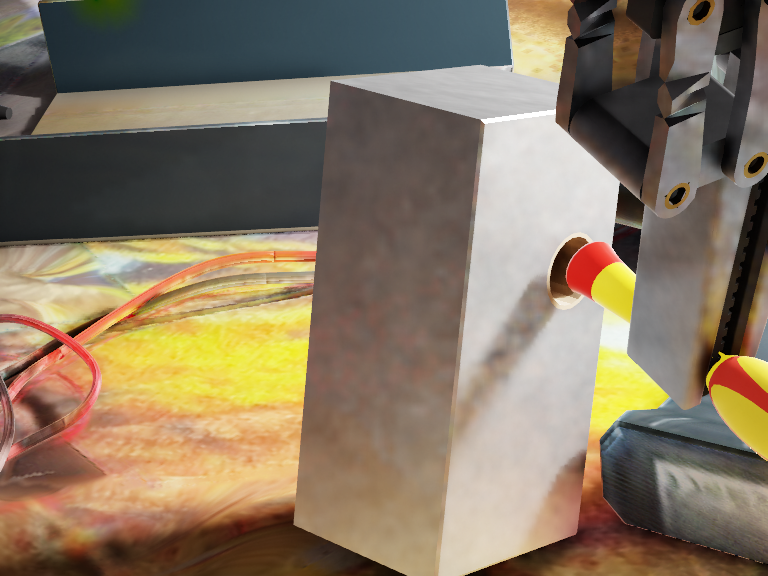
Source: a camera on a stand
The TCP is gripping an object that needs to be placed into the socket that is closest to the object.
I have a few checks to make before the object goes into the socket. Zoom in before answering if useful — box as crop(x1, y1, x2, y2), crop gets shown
crop(540, 180, 690, 330)
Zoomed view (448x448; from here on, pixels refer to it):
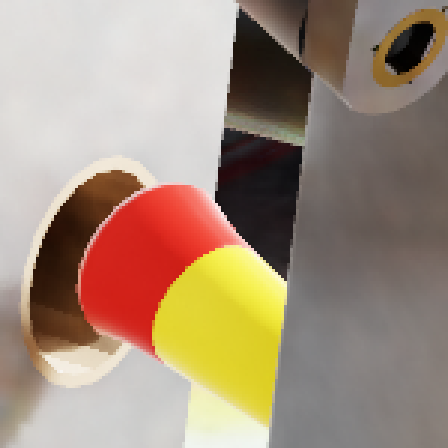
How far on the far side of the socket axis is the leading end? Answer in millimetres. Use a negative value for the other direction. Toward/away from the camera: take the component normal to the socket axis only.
-2.3
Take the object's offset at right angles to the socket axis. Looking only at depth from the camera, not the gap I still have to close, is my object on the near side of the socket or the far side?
It's on the near side.
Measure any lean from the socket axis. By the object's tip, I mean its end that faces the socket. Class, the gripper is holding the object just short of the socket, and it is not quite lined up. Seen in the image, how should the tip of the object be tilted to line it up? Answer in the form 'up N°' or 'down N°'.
down 17.0°
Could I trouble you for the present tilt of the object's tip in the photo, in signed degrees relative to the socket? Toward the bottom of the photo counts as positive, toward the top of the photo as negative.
-17.0°
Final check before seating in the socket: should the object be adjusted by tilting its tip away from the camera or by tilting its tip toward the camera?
It should be adjusted by tilting its tip 5.5° toward the camera.
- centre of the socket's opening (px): [95, 272]
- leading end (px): [135, 249]
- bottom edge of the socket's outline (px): [63, 373]
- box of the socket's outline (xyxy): [28, 169, 160, 374]
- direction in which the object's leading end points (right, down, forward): [-0.56, -0.50, 0.66]
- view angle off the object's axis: 52.0°
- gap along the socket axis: 4.5 mm
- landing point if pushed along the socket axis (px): [88, 235]
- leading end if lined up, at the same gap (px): [141, 286]
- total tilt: 17.8°
